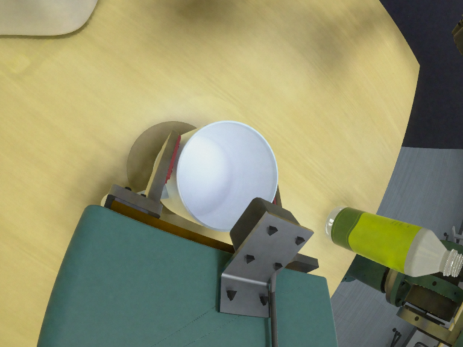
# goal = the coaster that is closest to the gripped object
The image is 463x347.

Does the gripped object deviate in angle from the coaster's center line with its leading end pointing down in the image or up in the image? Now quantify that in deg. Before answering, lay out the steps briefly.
Leading end at (193, 175)
50 mm back along its center line: (210, 176)
If it were straight, that would be at (207, 182)
The difference has a component of 5.9 px up in the image
At about 1.19 px/mm, that's 5.9 / 1.19 = 5.0 mm
Its rear end leans asin(5.0 / 50) = 6° that way, so its leading end points down in the image
Answer: Down, 6 degrees
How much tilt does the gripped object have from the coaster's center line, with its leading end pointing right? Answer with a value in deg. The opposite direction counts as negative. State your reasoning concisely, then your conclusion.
Leading end at (193, 175)
50 mm back along its center line: (210, 176)
If it were straight, that would be at (207, 182)
The difference has a component of 3.2 px right
At about 1.14 px/mm, that's 3.2 / 1.14 = 2.8 mm
Its rear end leans asin(2.8 / 50) = 3° that way, so its leading end points left
Answer: -3
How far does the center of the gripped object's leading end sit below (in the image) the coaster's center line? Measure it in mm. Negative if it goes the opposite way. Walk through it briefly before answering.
Leading end at (193, 175), coaster at (173, 168)
Gap along the axis ≈ 13.1 mm
Pushed straight on, it lands at (191, 174)
Its miss has a component of 6.7 px down in the image
Scale that way ≈ 0.93 px/mm
Offset = 6.7 / 0.93 = 7.2 mm
Answer: +7.2
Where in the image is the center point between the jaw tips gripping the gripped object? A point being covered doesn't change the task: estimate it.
(224, 166)
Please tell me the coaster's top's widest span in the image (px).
94 px
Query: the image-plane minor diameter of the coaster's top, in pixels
91 px
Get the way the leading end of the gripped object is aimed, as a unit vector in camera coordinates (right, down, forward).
[-0.43, 0.00, 0.90]
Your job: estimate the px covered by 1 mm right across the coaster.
0.9
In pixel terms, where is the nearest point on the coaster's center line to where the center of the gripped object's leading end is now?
(175, 169)
